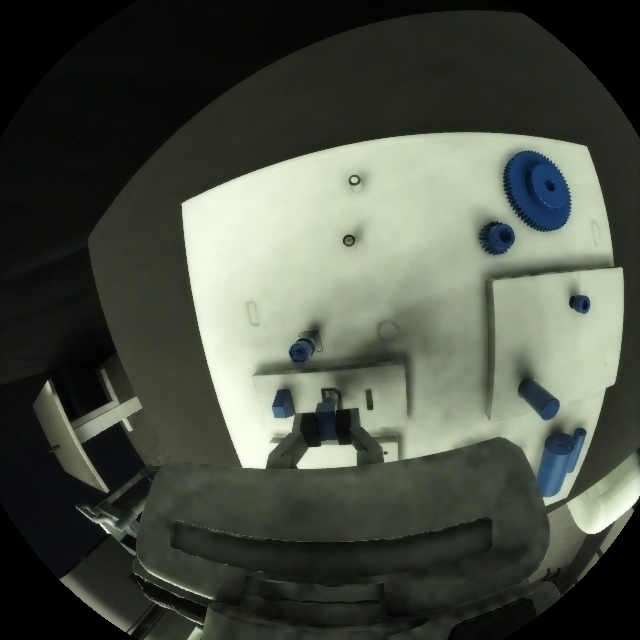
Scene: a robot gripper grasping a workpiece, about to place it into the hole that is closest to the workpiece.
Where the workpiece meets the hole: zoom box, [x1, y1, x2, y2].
[280, 370, 380, 470]
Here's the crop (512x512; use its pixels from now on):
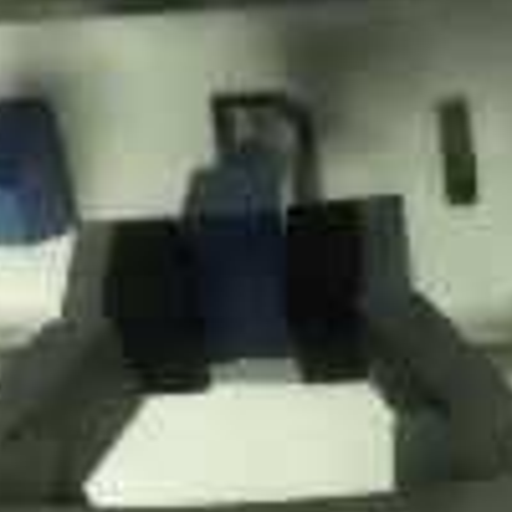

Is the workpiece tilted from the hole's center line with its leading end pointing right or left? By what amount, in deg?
left, 6°

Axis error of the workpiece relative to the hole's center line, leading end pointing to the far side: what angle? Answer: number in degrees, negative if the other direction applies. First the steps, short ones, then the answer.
Leading end at (258, 197)
20 mm back along its center line: (246, 269)
If it were straight, that would be at (226, 274)
The difference has a component of 11.3 px to the near side
At about 6.45 px/mm, that's 11.3 / 6.45 = 1.8 mm
Its back end leans asin(1.8 / 20) = 5° that way, so its leading end points to the far side
=> 5

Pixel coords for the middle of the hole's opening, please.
(269, 161)

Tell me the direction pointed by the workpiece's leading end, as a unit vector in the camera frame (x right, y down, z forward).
[0.12, -0.13, 0.99]

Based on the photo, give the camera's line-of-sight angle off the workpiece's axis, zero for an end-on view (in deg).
28°

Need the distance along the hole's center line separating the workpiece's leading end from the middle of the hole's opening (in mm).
10.6 mm

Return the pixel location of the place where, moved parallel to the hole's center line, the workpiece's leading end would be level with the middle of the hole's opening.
(273, 161)

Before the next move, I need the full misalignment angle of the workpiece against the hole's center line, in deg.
8°
